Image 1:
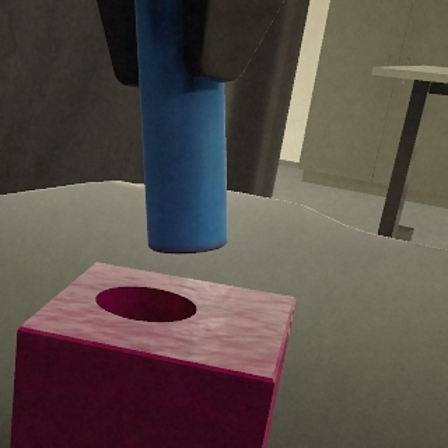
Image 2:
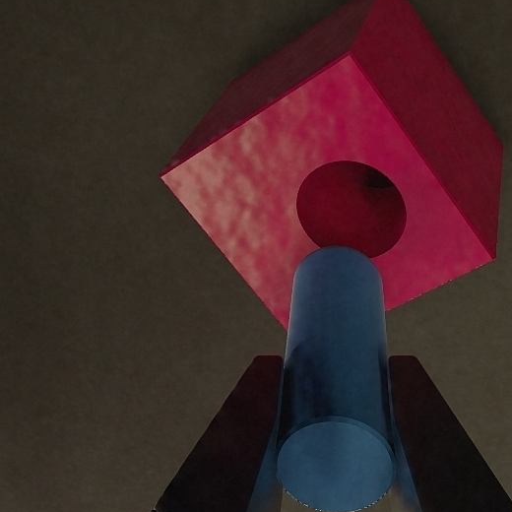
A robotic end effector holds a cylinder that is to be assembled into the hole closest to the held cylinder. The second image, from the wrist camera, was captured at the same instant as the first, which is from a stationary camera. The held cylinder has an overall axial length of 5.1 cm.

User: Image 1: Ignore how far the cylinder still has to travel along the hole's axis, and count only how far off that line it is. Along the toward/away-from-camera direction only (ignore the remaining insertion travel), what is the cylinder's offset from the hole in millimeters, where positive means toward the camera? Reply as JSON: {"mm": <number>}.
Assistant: {"mm": -6.0}
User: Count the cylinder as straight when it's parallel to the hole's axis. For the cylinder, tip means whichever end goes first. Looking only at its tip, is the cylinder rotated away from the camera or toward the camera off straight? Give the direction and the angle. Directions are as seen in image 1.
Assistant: Toward the camera, 4°
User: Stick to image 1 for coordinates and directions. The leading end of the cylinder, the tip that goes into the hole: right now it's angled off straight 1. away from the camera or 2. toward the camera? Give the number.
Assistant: 2
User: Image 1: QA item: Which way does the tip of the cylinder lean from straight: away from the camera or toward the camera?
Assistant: The tip leans 4° toward the camera.
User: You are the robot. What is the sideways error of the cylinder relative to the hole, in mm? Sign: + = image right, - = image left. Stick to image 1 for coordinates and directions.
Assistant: +6.9 mm
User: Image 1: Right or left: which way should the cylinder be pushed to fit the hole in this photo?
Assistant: It should be pushed to the left.
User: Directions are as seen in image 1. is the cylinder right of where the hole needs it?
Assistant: yes
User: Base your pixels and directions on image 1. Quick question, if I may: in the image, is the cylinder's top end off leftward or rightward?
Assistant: It is off 10° leftward.
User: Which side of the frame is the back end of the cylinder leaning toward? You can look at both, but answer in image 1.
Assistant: Left
